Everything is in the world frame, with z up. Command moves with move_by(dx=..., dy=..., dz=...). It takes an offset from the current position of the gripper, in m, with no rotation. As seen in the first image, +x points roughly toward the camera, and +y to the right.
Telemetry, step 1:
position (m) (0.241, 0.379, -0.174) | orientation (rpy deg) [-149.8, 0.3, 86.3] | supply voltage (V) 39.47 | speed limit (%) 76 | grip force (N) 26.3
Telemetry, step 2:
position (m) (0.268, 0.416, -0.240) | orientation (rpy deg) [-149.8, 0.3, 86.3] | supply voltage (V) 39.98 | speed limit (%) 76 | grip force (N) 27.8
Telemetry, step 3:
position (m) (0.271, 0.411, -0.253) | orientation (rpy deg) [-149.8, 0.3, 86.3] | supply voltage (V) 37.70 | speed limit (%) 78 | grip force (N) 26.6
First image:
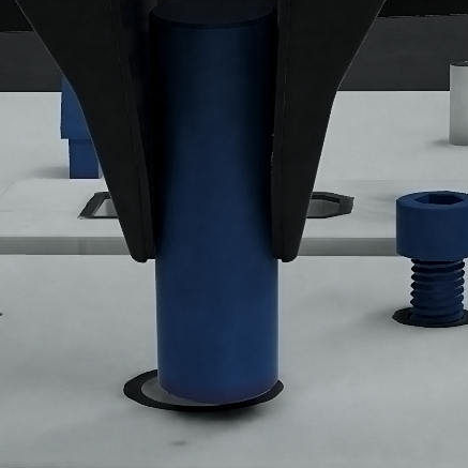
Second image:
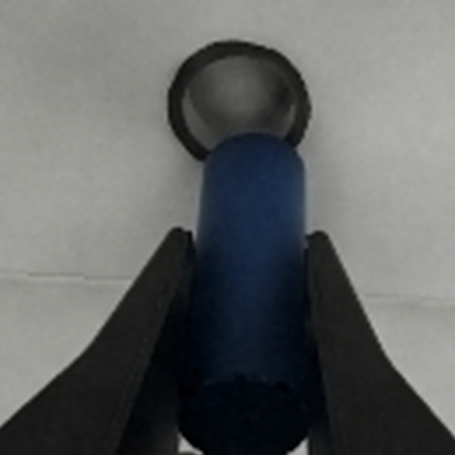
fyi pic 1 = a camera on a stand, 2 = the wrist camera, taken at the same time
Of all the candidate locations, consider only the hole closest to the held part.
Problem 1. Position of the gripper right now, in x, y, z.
(0.271, 0.411, -0.253)

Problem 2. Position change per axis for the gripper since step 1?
(0.030, 0.032, -0.079)

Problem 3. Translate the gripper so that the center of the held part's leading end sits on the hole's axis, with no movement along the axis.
move_by(dx=-0.009, dy=-0.002, dz=0.000)
